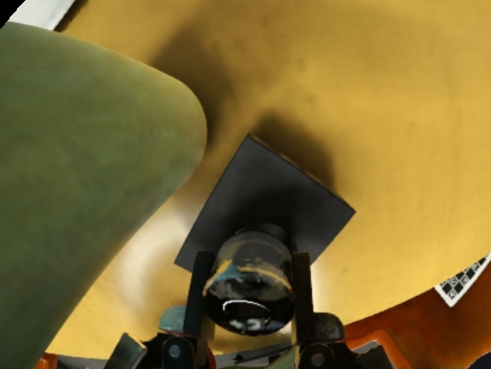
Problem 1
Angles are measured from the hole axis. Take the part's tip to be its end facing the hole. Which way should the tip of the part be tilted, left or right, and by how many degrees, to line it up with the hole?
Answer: Left, 4 degrees
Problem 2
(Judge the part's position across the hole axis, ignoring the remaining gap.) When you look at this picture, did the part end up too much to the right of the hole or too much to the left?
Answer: left
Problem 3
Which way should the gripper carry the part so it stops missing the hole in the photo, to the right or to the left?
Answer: It should carry it to the right.
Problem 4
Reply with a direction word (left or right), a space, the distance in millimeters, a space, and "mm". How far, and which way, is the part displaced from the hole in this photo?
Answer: left 3.8 mm
